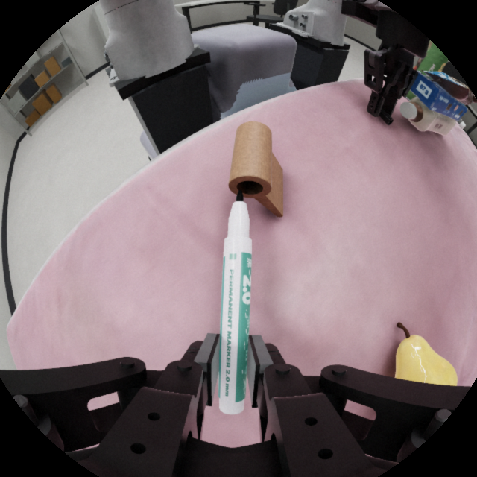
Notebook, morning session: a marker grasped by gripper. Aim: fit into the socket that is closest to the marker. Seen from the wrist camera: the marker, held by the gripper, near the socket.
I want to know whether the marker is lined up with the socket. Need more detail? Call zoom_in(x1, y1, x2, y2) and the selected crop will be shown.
zoom_in(170, 160, 280, 270)
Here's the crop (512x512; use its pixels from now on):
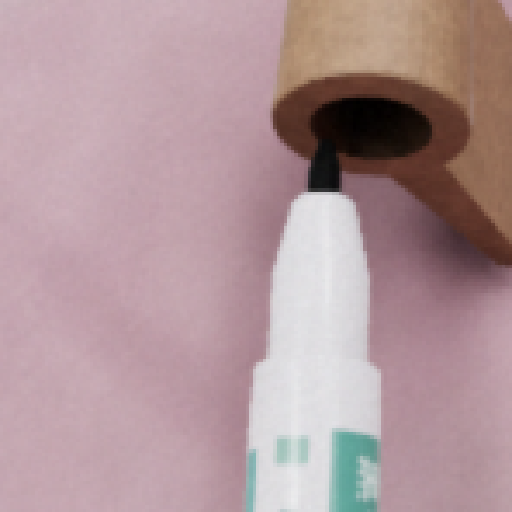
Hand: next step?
Tilt the marker's rear end 3° left, pivoting on its leading end. Shift the marker 0.6 cm right and 0.2 cm to the near side. Then push it straight in.
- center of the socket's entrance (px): (370, 129)
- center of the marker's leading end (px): (326, 143)
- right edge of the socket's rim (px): (432, 136)
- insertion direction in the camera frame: [0.09, -0.96, 0.26]
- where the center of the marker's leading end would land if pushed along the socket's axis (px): (327, 134)
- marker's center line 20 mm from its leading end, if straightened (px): (311, 283)
